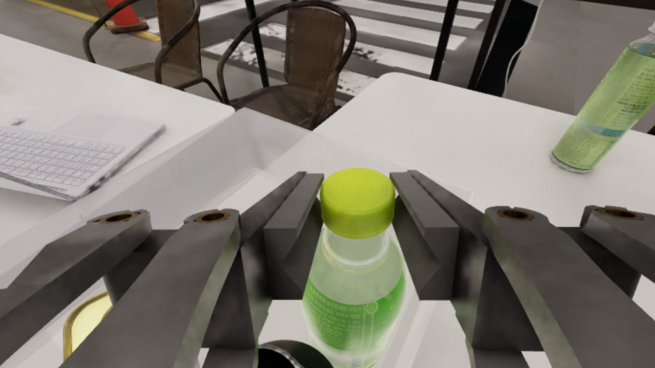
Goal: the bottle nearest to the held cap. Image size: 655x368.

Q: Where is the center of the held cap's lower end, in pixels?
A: (357, 211)

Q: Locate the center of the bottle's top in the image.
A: (357, 220)

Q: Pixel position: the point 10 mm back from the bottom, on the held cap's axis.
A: (357, 193)

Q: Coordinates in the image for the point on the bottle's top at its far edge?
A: (359, 198)

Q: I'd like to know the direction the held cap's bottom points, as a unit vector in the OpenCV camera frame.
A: [0.04, 0.74, 0.67]

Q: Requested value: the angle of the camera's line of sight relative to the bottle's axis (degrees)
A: 39

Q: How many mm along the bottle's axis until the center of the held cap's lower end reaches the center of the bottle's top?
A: 2.8 mm

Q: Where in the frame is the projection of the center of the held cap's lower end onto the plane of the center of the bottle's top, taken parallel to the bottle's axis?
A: (357, 215)

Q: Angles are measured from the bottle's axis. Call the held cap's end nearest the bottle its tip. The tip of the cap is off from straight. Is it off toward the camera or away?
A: toward

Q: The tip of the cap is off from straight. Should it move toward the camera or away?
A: away

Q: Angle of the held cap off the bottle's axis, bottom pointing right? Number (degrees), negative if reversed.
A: 4

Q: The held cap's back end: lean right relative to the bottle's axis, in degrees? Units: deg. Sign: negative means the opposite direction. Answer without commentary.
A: -4

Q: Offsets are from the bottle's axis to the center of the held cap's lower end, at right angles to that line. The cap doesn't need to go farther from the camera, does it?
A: No, it doesn't.

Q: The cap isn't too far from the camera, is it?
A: Yes, it is.

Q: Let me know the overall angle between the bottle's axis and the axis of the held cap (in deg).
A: 7
